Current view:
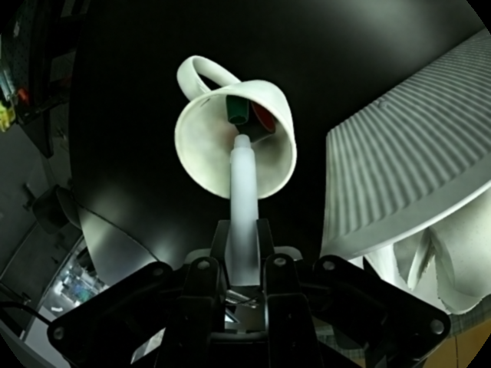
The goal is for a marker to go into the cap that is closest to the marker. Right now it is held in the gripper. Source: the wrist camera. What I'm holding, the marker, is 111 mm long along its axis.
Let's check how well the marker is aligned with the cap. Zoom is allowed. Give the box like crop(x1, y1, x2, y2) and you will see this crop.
crop(200, 100, 300, 200)
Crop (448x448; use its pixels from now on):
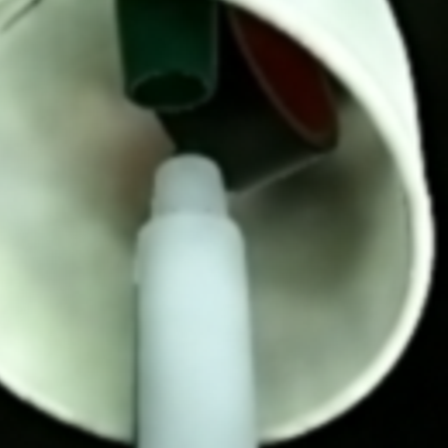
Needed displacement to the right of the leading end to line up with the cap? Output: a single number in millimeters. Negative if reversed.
-2.8
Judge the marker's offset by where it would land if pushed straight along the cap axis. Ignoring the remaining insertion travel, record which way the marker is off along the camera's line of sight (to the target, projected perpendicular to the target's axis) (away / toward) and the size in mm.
Away, 3.5 mm
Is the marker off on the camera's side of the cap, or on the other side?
the other side
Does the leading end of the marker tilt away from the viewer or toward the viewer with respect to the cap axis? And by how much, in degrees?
Away, 17 degrees
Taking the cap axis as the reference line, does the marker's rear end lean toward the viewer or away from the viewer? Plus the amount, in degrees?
Toward, 17 degrees
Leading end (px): [187, 143]
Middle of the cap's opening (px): [170, 91]
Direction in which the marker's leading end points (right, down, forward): [-0.03, -0.90, 0.44]
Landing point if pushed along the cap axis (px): [186, 99]
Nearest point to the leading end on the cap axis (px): [171, 135]
